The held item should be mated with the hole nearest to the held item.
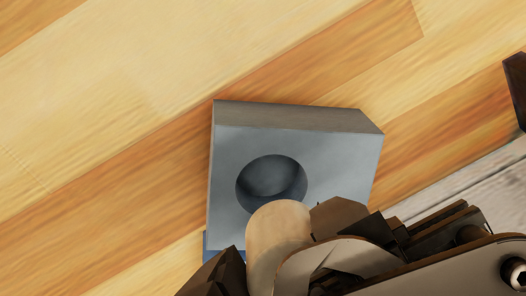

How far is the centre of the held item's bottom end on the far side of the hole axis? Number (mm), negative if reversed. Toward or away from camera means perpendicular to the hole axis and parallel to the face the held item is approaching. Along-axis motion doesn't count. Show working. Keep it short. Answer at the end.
Leading end at [283, 232], hole at [271, 187]
Gap along the axis ≈ 26.8 mm
Pushed straight in, it lands at [272, 195]
Its miss has a component of 8.2 px to the far side
Scale that way ≈ 1.95 px/mm
Offset = 8.2 / 1.95 = 4.2 mm
Answer: 4.2

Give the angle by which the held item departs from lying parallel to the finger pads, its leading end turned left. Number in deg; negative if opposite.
0

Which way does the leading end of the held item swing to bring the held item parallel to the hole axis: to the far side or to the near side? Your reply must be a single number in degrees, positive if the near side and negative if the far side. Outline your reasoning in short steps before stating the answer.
If it were straight, the held item would be seen about 38° from end-on
It's seen about 30° from end-on
Its rear end leans 38 - 30 = 8° to the near side, so its leading end points to the far side
Answer: 8
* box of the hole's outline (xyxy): [235, 154, 307, 217]
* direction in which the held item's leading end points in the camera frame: [-0.06, -0.29, 0.95]
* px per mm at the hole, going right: 2.3
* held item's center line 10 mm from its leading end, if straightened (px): [288, 250]
